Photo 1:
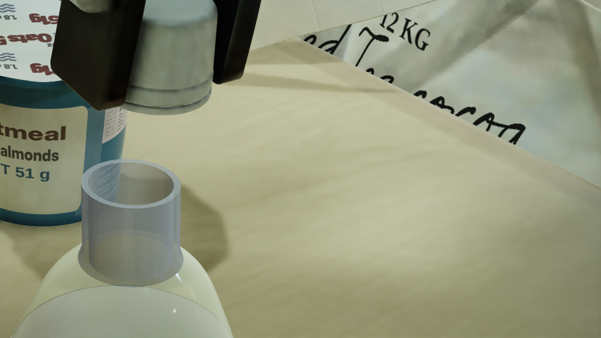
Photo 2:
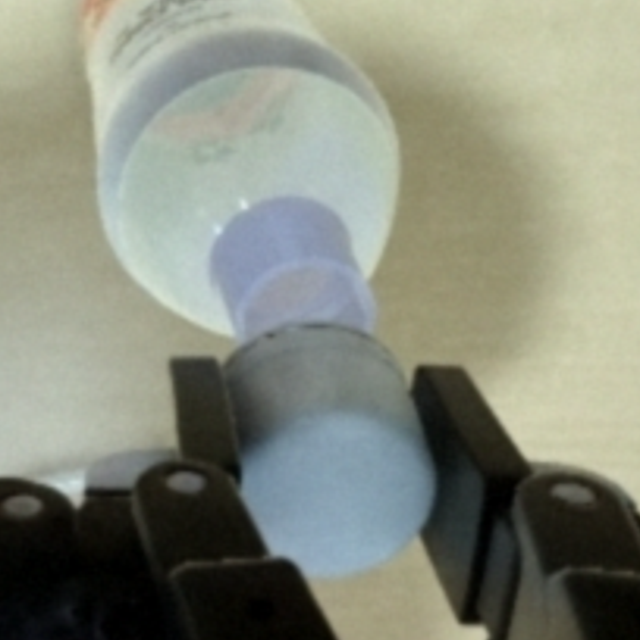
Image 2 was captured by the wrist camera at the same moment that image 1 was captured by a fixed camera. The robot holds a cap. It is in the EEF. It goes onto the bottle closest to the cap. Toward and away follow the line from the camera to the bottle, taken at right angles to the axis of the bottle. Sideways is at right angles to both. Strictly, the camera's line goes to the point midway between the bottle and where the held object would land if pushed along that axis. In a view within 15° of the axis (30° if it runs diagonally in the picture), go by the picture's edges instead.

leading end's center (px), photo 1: (148, 86)
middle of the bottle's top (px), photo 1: (130, 182)
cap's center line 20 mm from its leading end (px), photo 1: (159, 12)
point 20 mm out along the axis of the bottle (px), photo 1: (133, 112)
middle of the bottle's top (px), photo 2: (305, 321)
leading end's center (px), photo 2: (304, 407)
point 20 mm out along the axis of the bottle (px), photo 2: (331, 382)
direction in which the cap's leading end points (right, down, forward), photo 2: [0.00, -0.50, 0.87]
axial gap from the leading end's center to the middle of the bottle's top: 2.52 cm
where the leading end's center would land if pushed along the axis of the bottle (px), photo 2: (275, 327)
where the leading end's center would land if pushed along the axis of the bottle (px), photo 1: (144, 175)
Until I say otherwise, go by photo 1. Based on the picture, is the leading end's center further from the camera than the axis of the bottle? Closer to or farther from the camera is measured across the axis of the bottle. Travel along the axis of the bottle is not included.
yes
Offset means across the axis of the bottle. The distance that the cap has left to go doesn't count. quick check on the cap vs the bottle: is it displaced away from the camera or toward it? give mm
away from the camera, 4.2 mm
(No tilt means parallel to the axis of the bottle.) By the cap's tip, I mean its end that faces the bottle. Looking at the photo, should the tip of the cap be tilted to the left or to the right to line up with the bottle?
To the right.
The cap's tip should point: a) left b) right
b
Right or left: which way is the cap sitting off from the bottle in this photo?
right
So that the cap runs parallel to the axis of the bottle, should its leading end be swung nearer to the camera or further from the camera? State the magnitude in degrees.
further, 1 degree
